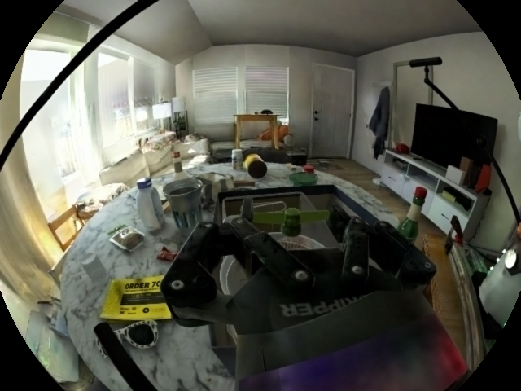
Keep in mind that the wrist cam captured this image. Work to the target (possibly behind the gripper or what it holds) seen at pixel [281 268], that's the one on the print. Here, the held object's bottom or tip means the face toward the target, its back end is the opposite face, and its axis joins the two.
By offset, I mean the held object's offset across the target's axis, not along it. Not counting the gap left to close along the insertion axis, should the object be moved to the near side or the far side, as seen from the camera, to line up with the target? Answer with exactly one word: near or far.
near
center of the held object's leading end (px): [290, 232]
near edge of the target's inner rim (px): [274, 319]
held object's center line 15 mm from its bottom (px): [292, 218]
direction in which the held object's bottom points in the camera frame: [0.01, 0.90, 0.44]
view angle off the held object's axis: 53°
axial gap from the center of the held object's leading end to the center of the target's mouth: 34.6 mm
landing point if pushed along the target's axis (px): [287, 260]
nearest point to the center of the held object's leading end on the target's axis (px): [284, 240]
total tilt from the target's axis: 1°
